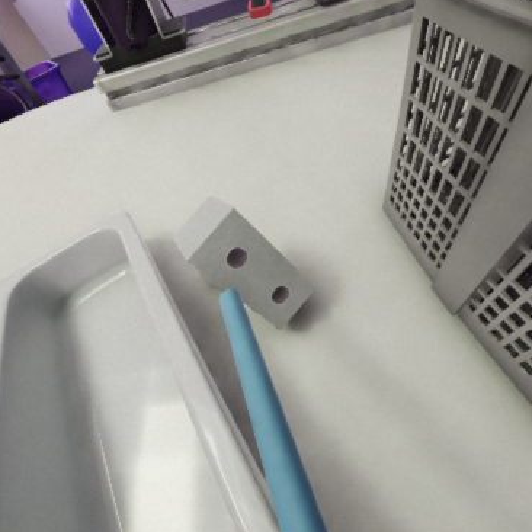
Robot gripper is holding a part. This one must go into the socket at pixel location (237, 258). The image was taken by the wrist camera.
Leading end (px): (229, 296)
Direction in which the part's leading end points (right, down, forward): [-0.25, -0.39, 0.89]
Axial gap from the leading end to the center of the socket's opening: 15 mm
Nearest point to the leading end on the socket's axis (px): (251, 271)
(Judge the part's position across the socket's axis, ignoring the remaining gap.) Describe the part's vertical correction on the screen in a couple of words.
Move it up
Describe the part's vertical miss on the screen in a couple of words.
Too far down
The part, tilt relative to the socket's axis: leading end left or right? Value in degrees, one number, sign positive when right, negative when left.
9
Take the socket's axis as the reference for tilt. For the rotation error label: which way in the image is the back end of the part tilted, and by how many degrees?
Left, 9°
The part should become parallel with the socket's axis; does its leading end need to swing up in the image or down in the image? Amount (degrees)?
Down, 5 degrees
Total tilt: 10 degrees
